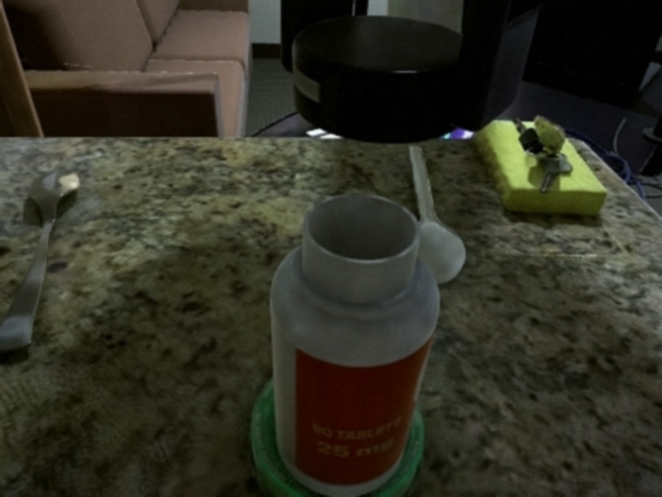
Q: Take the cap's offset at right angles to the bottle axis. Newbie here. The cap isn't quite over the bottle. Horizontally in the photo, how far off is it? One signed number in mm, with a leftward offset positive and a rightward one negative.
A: -1 mm
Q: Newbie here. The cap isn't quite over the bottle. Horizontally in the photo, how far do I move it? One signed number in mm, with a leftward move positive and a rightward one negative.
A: +1 mm
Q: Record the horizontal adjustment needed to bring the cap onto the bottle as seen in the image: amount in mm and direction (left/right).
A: 1 mm left
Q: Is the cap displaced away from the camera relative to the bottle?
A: Yes
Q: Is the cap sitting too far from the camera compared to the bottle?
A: Yes
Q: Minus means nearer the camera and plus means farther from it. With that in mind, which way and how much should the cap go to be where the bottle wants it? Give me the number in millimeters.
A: -3 mm
